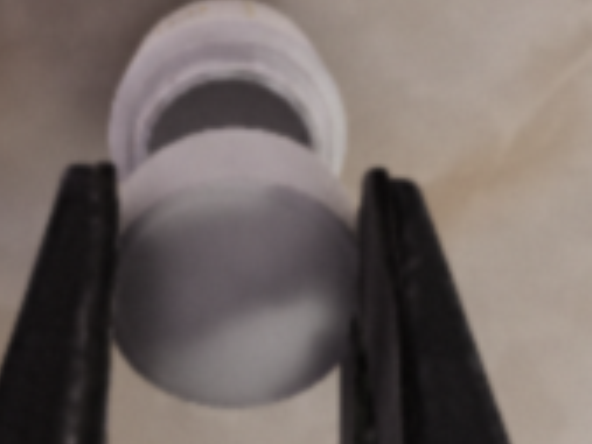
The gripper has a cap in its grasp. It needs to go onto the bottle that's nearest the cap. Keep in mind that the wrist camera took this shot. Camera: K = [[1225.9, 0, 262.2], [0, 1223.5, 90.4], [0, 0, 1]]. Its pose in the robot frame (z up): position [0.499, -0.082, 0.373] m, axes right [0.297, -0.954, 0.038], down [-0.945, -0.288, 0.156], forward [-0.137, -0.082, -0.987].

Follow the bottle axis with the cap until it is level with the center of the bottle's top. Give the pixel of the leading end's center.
(231, 202)
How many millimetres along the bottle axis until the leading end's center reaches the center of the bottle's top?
Can't tell exactly from nearly end-on: roughly 12 to 29 mm. A side view would settle it.
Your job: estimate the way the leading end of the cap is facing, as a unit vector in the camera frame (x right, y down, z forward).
[-0.05, -0.37, 0.93]
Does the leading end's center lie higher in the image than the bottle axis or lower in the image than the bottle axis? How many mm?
5 mm lower
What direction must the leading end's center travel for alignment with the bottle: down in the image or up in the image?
up
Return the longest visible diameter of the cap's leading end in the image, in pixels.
250
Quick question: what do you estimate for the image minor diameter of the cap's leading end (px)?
218
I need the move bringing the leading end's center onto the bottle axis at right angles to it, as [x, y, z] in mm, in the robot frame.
[5.0, 1.8, 0.0]
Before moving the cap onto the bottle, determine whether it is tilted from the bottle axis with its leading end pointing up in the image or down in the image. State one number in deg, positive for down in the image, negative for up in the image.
-13
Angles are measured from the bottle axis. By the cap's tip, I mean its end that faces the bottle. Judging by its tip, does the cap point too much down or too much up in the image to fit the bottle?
up
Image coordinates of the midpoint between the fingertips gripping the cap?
(241, 201)
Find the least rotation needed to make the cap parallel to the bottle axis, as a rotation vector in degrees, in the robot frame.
[-5, 12, 0]
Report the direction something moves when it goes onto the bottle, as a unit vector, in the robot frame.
[0.00, 0.00, -1.00]
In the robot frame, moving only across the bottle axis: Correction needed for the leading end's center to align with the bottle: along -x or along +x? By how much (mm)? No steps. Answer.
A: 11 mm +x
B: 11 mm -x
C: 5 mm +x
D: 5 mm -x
C
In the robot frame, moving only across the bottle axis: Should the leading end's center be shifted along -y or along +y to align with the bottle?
+y
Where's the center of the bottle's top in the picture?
(229, 162)
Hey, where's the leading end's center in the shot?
(233, 241)
